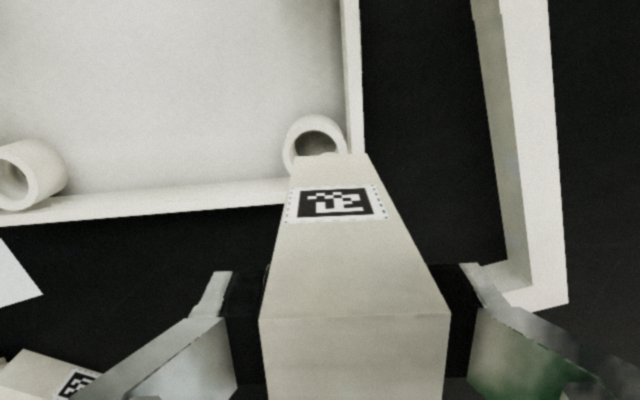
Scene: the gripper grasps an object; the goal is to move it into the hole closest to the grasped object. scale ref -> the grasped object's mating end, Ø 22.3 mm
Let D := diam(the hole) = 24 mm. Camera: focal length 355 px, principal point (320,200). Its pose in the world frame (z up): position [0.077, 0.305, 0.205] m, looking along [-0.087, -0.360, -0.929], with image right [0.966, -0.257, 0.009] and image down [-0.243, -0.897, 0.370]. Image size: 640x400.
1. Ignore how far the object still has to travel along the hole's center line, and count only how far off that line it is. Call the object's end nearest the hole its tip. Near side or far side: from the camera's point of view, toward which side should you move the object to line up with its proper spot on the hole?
Near side
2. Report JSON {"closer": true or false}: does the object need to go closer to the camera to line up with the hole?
{"closer": true}
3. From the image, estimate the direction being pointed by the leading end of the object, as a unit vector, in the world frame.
[0.00, 0.00, -1.00]
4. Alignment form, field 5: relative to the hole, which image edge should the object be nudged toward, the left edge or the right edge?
Left edge
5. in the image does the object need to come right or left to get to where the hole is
left
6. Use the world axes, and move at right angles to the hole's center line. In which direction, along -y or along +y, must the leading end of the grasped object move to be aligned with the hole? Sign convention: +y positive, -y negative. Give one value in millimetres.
9.2
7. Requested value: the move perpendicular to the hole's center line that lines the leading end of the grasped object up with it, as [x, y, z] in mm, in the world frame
[-5.7, 9.2, 0.0]
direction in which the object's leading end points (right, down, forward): [-0.01, -0.37, 0.93]
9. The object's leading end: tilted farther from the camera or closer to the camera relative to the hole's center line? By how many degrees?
0 degrees
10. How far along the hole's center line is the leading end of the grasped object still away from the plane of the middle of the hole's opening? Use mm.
Can't tell exactly from nearly end-on: roughly 1 to 20 mm. A look from the side would settle it.
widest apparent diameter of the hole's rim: 48 px
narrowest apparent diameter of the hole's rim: 47 px
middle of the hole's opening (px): (314,154)
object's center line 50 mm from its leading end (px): (334,211)
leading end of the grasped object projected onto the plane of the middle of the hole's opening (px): (329,168)
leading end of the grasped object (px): (329,171)
